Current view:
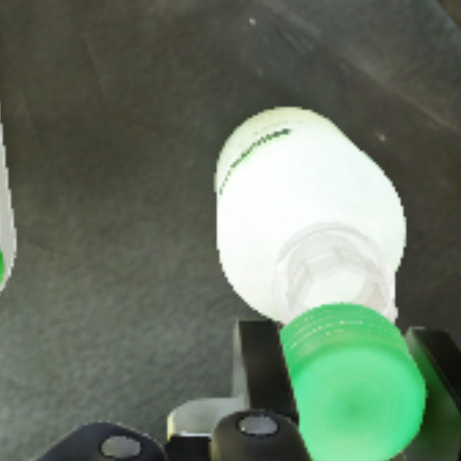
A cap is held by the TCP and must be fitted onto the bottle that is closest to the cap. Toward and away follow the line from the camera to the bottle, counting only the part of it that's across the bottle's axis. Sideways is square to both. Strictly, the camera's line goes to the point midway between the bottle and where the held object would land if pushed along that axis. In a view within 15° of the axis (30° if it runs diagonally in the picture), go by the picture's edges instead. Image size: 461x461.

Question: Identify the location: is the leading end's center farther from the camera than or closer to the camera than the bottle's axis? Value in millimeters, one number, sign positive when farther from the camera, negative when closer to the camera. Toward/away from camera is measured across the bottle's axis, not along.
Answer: 4
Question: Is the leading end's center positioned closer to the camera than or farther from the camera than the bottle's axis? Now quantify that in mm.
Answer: Farther, 4 mm
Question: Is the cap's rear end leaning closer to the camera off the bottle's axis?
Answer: No
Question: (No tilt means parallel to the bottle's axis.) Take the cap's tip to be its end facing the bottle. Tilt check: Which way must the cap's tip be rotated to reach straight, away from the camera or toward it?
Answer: The tip must be rotated 5.5° away from the camera.
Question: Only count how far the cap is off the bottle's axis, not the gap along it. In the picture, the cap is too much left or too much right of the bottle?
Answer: Too much left
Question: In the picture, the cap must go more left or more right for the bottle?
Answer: More right
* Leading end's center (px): (334, 363)
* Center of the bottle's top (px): (344, 314)
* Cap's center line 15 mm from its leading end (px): (349, 401)
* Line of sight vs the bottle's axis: 19.4°
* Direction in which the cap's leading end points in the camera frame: [0.00, -0.41, 0.91]
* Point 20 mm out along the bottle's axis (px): (360, 349)
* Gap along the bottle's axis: 12 mm
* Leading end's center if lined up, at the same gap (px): (353, 334)
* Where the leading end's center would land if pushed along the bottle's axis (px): (327, 341)
